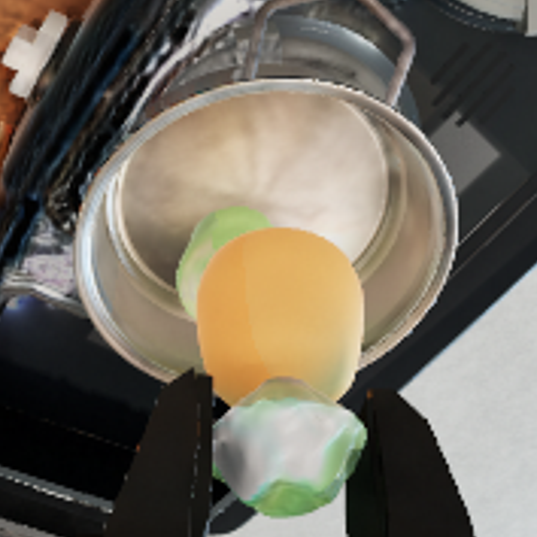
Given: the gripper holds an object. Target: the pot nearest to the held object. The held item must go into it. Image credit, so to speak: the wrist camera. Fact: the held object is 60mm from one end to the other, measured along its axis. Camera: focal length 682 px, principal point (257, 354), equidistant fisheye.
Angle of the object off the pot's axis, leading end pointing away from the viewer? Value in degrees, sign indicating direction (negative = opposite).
-3
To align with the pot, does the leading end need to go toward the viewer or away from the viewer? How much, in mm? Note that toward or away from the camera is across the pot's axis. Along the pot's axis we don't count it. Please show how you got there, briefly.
Leading end at (279, 283), pot at (272, 263)
Gap along the axis ≈ 9.4 mm
Pushed straight in, it lands at (273, 260)
Its miss has a component of 3.1 px toward the viewer
Scale that way ≈ 3.13 px/mm
Offset = 3.1 / 3.13 = 1.0 mm
Answer: 1.0 mm away
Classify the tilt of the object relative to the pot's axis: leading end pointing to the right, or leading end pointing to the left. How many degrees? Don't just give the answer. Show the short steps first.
Leading end at (279, 283)
50 mm back along its center line: (284, 458)
If it were straight, that would be at (319, 444)
The difference has a component of 37.8 px to the left
At about 5.19 px/mm, that's 37.8 / 5.19 = 7.3 mm
Its rear end leans asin(7.3 / 50) = 8° that way, so its leading end points to the right
Answer: 8° right
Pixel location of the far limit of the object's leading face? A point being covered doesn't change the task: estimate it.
(292, 333)
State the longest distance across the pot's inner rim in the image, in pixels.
369
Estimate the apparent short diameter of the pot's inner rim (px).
298
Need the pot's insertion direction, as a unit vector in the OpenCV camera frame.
[-0.13, -0.69, 0.71]
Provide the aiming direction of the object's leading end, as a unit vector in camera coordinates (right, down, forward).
[0.00, -0.75, 0.66]
